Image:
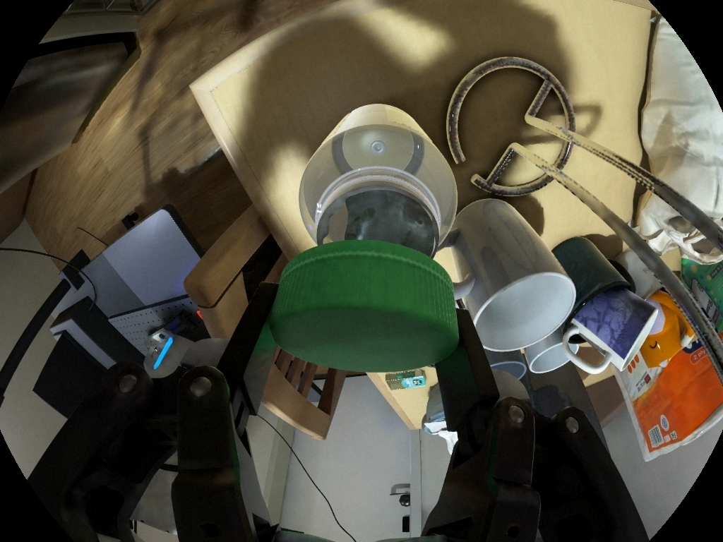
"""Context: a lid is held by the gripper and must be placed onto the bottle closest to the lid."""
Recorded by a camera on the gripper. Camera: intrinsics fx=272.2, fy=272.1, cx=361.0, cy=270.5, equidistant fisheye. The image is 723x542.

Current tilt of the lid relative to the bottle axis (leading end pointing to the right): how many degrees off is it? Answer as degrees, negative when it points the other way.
1
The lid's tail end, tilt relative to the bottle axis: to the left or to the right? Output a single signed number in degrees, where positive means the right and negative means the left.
-1
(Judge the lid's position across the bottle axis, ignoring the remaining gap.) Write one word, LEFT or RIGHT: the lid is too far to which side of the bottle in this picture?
LEFT
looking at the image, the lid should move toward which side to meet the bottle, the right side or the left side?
the right side
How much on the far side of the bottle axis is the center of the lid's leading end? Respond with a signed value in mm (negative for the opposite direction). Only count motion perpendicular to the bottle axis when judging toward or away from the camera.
6.8
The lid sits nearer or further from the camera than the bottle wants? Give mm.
Further, 6.8 mm.
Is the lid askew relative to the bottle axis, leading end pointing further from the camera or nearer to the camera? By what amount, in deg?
14° nearer
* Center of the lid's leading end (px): (366, 297)
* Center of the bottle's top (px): (377, 242)
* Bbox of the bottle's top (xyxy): [316, 184, 438, 287]
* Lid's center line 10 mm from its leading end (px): (364, 324)
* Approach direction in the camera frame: [0.05, -0.64, 0.76]
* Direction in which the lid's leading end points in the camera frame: [0.07, -0.81, 0.58]
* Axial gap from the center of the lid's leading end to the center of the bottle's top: 23.3 mm
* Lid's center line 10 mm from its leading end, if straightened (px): (364, 319)
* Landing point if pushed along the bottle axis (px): (368, 256)
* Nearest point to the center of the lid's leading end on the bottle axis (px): (377, 283)
